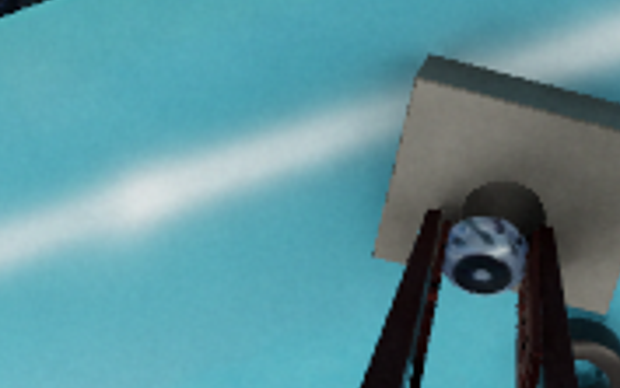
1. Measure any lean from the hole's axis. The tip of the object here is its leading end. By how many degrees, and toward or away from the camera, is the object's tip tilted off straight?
16 degrees, toward the camera.
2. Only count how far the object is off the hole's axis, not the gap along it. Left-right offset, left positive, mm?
4 mm
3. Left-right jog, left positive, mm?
-4 mm
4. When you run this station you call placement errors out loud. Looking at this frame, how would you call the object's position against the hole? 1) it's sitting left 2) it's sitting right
1
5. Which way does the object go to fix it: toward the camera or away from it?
Toward the camera, 4 mm.
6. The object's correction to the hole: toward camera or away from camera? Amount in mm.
Toward camera, 4 mm.
